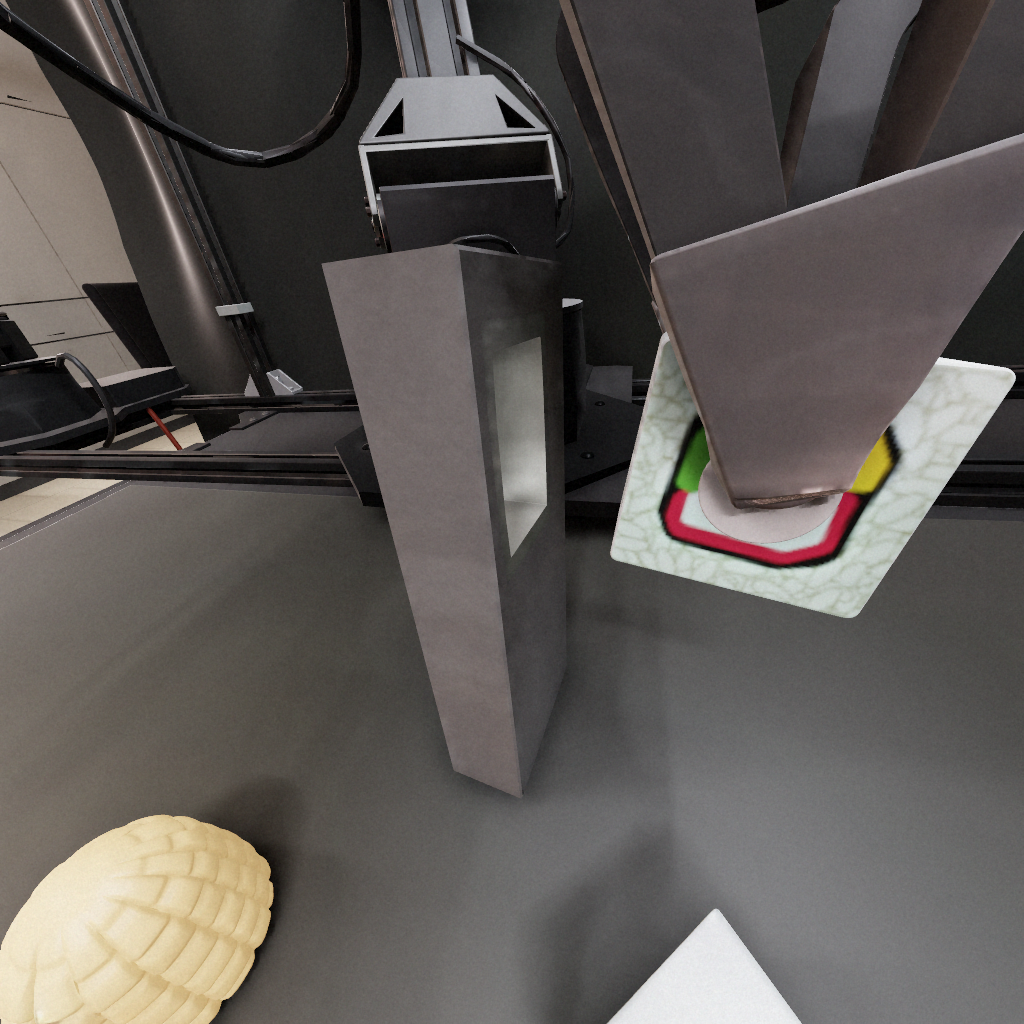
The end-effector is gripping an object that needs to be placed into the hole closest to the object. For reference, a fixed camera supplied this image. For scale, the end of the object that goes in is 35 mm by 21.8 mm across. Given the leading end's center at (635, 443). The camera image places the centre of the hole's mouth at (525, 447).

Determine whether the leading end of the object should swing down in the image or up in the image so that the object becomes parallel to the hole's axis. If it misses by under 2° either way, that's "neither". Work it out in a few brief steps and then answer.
Leading end at (635, 443)
30 mm back along its center line: (837, 478)
If it were straight, that would be at (854, 455)
The difference has a component of 25.1 px down in the image
At about 6.96 px/mm, that's 25.1 / 6.96 = 3.6 mm
Its rear end leans asin(3.6 / 30) = 7° that way, so its leading end points up in the image
Answer: Down

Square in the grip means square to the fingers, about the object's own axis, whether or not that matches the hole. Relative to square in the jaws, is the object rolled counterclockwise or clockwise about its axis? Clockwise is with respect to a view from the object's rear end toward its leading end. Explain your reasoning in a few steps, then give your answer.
Across its leading end, its midline runs from (614, 530) to (663, 331)
Square in the fingers, that would run from (614, 532) to (663, 331)
So it's rolled about 3° counterclockwise
Answer: Counterclockwise

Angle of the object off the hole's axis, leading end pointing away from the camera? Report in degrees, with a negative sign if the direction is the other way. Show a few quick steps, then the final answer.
If it were straight, the object would be seen about 85° from end-on
It's seen about 91° from end-on
Its rear end leans 91 - 85 = 6° away from the camera, so its leading end points toward the camera
Answer: -6

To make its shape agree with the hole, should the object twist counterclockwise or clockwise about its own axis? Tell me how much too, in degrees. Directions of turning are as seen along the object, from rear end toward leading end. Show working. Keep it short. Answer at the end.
Across its leading end, its midline runs from (614, 530) to (663, 331)
Matched to the hole, that would run from (615, 527) to (663, 331)
So it's rolled about 3° clockwise
Answer: Counterclockwise, 3°

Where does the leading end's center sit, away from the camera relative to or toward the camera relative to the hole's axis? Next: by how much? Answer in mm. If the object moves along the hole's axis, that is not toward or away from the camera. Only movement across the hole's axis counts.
Away, 0.5 mm

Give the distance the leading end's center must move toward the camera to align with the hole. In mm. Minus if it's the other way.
0.5

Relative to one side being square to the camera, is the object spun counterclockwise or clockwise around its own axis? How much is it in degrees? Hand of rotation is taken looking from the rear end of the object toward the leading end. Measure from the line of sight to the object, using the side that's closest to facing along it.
Counterclockwise, 16°

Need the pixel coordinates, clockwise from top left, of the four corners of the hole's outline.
(490, 353), (541, 336), (547, 504), (509, 559)

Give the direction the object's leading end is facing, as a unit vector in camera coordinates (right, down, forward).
[-0.94, -0.22, 0.25]

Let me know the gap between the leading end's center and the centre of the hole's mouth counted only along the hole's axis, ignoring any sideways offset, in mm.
19.8 mm

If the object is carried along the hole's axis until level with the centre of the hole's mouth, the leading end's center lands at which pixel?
(527, 437)

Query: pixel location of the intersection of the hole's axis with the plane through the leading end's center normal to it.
(634, 453)
